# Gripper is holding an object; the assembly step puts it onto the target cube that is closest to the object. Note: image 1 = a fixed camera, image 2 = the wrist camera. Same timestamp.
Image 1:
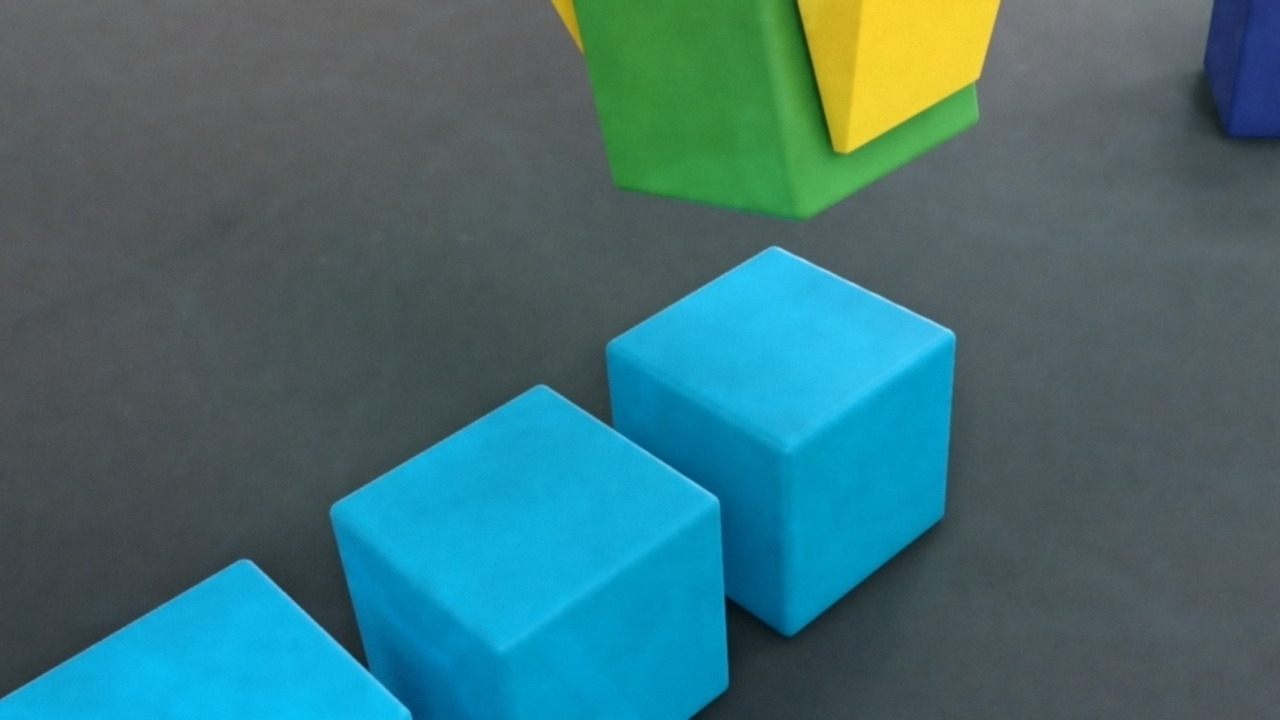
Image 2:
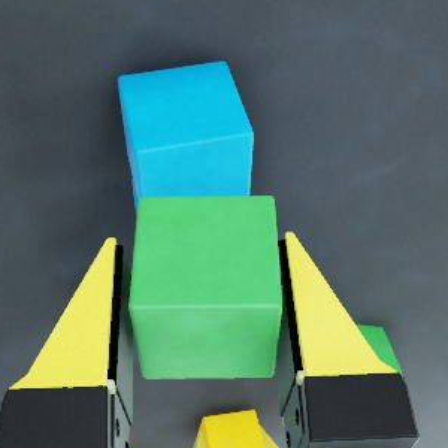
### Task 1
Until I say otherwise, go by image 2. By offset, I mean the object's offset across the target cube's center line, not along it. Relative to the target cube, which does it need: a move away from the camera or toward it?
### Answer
away
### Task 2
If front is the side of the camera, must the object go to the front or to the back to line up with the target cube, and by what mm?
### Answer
To the back, 5 mm.
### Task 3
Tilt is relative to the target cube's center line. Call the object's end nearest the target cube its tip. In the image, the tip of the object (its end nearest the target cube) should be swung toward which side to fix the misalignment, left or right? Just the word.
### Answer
left
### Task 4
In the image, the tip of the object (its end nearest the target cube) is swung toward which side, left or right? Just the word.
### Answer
right
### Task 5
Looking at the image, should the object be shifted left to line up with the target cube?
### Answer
No
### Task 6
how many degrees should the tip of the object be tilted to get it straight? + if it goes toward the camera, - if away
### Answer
+4°
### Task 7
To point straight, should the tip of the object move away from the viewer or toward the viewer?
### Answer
toward
